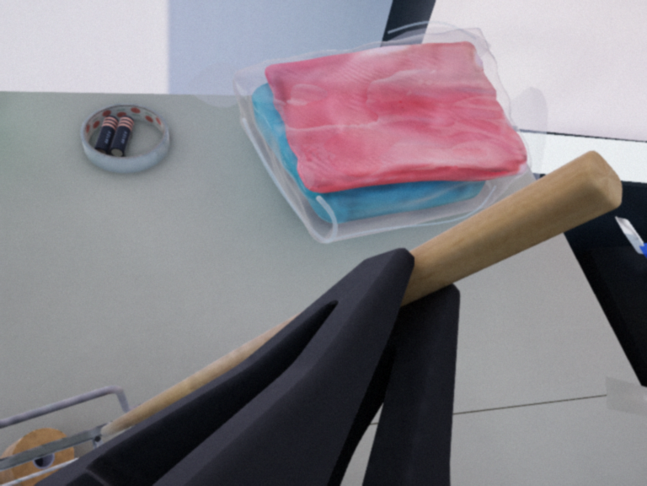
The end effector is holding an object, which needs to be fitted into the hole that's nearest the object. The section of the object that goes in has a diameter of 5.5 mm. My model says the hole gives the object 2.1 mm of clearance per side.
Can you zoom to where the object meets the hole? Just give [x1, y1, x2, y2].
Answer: [30, 336, 180, 486]
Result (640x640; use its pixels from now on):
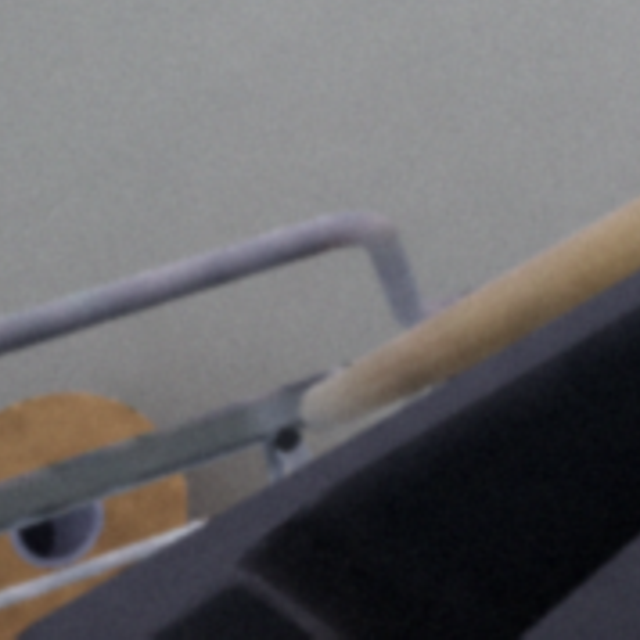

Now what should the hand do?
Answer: Tilt the object's rear end 3° to the right, pivoting on its leading end. Then push it straight in.

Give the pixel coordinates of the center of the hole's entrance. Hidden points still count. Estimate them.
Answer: (57, 521)

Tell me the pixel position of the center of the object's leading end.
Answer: (323, 407)

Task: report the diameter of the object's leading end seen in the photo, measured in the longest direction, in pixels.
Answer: 51

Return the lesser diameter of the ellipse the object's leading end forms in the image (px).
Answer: 47

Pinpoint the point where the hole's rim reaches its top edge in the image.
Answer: (66, 483)

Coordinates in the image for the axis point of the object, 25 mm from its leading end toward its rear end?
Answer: (396, 370)

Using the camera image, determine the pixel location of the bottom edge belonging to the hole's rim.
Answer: (47, 559)

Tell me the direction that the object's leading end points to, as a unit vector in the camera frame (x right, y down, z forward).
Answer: [-0.57, 0.39, 0.72]

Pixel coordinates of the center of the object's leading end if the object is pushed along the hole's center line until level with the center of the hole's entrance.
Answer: (65, 532)

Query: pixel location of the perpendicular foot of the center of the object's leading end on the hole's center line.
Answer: (312, 392)
